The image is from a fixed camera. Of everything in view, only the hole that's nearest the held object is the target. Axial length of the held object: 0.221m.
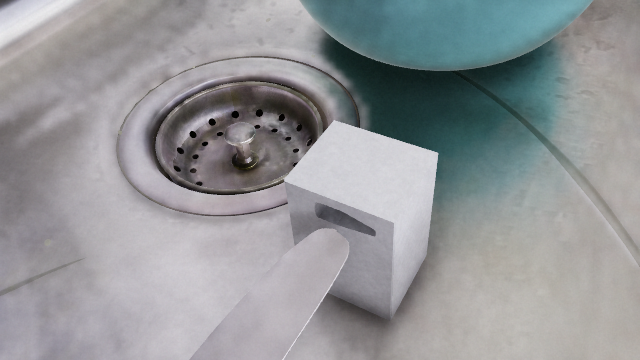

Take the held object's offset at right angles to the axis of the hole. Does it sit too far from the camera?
No.

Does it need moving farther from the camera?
Yes.

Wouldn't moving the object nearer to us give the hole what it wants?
No
